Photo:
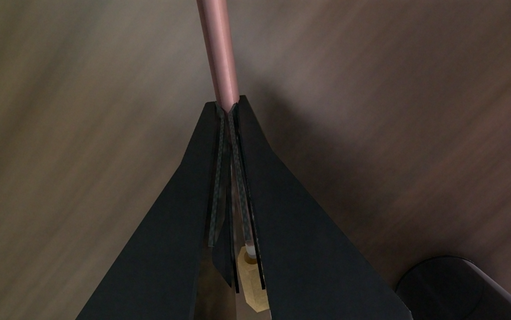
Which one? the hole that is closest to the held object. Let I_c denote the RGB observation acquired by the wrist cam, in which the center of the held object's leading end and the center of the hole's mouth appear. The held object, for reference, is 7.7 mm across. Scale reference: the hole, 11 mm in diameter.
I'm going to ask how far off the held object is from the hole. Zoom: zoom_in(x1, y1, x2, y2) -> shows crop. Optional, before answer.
zoom_in(210, 190, 310, 290)
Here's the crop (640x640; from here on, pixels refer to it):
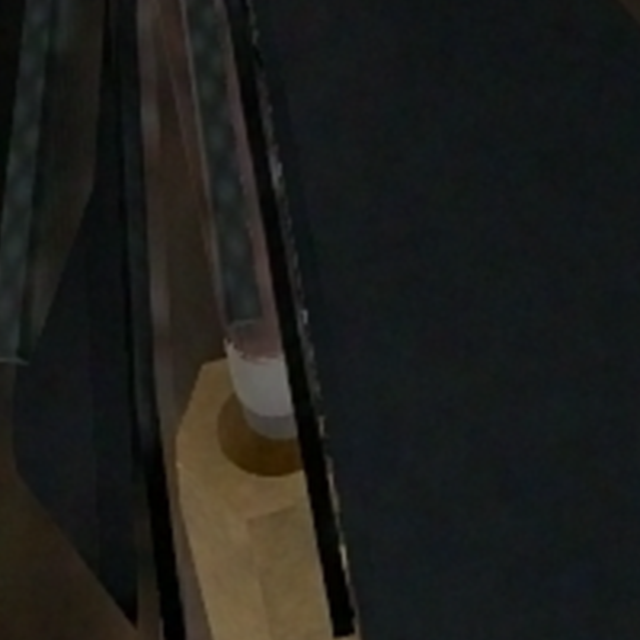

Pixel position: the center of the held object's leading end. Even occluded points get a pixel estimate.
[281, 408]

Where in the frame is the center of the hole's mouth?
[276, 423]

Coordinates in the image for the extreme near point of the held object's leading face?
[288, 443]

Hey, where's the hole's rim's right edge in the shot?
[336, 411]

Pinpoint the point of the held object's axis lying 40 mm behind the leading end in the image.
[239, 155]

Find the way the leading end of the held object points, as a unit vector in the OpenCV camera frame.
[0.08, 0.69, 0.72]

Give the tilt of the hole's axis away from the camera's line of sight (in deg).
36.1°

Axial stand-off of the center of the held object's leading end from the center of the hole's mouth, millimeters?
2.5 mm

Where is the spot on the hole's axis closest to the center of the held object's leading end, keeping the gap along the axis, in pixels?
[273, 407]

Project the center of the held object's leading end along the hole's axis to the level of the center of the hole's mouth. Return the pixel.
[284, 424]

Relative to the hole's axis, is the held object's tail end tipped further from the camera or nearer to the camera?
nearer

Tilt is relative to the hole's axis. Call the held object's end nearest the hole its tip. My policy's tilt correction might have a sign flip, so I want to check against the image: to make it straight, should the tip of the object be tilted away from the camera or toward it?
The tip should be tilted toward the camera.

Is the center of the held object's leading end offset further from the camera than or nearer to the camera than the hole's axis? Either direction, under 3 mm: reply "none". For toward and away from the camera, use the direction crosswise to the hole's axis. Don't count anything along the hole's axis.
none

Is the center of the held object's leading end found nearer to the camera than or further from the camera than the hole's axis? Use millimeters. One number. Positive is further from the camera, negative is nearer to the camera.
-0.3
